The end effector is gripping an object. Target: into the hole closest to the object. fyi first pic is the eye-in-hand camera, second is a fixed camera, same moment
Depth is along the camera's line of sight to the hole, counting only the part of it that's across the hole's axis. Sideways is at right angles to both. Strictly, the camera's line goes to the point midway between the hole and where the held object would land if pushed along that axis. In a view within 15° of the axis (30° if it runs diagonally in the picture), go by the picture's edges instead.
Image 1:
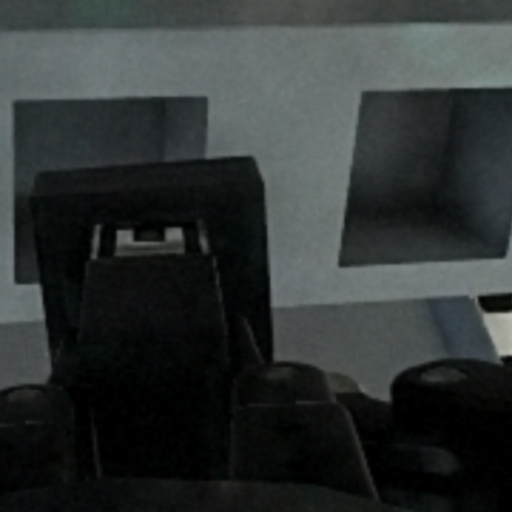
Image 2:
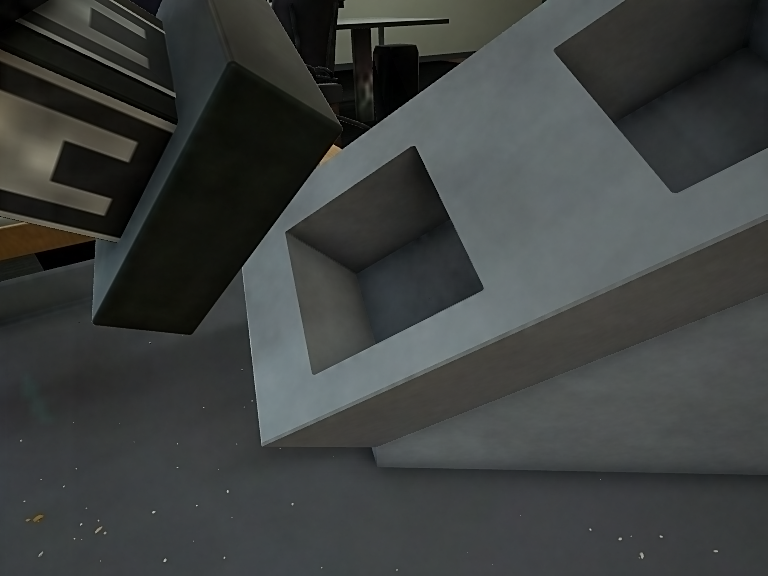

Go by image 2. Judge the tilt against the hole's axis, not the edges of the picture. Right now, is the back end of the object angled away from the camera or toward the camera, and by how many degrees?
Away from the camera, 7 degrees

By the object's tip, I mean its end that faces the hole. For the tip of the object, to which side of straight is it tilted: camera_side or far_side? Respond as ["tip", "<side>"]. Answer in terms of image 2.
["tip", "camera_side"]

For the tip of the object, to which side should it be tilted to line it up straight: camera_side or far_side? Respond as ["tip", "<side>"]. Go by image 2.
["tip", "far_side"]

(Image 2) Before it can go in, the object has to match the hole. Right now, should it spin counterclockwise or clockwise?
clockwise

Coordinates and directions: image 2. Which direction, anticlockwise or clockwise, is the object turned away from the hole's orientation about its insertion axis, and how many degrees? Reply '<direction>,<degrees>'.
anticlockwise,7

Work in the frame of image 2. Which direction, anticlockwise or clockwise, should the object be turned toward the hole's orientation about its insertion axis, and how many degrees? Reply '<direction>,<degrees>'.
clockwise,7

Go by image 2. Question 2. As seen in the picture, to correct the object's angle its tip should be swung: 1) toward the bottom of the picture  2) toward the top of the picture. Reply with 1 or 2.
1

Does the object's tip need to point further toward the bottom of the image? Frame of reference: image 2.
Yes

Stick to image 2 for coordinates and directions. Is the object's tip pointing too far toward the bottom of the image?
No
